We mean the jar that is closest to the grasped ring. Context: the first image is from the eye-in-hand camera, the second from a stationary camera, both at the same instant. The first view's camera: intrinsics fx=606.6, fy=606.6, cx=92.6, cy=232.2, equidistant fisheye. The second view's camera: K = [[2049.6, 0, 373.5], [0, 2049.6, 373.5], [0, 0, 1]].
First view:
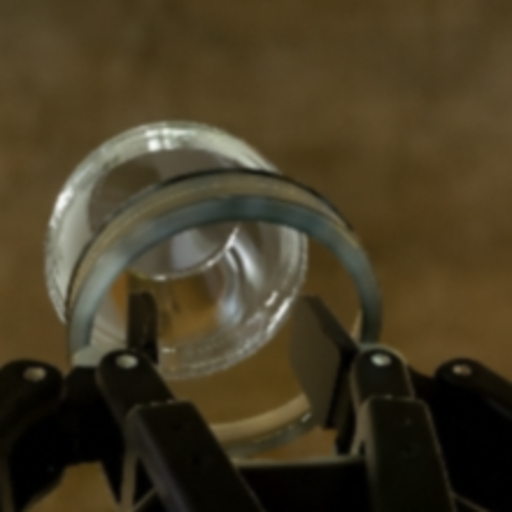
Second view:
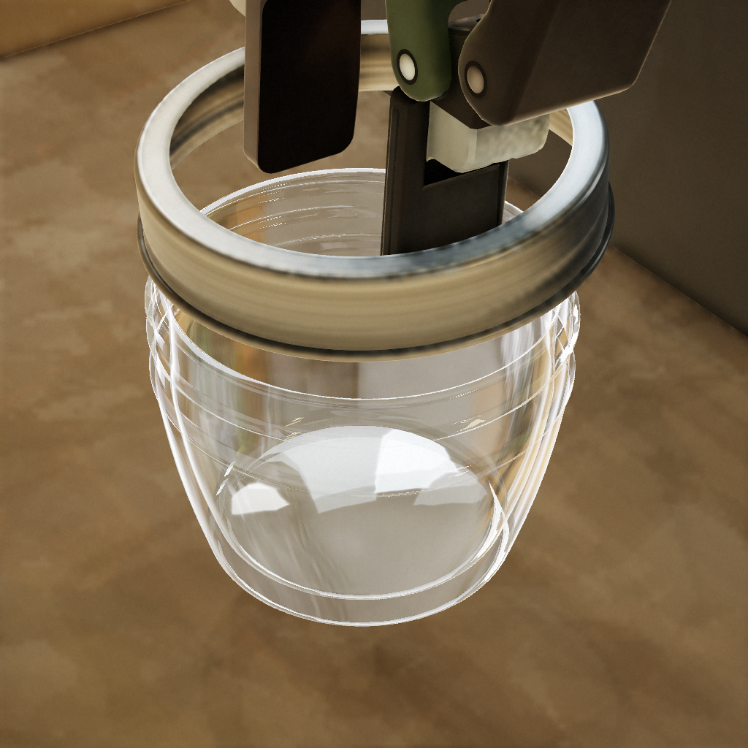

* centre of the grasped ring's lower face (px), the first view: [221, 314]
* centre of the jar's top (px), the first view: [180, 269]
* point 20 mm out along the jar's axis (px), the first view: [186, 297]
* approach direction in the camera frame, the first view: [0.04, -0.35, 0.94]
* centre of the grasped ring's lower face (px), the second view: [375, 213]
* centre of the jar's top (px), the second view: [363, 276]
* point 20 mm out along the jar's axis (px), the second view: [364, 189]
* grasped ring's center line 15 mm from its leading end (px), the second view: [371, 145]
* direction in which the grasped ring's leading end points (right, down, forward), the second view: [0.05, 0.77, 0.64]
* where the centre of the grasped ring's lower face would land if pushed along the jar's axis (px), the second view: [373, 308]
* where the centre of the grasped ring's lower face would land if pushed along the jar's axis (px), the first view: [210, 282]
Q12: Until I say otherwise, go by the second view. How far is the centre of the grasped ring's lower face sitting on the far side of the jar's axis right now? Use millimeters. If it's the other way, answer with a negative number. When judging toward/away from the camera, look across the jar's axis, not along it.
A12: -10.7
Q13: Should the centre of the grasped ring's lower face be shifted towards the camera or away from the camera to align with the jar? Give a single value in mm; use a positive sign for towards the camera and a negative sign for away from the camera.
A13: -10.7
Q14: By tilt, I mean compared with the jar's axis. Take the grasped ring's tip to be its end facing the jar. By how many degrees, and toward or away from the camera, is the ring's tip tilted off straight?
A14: 3 degrees, away from the camera.
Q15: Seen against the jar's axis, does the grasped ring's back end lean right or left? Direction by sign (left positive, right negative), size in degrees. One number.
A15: +4
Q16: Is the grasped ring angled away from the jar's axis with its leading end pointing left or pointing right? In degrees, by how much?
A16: right, 4°
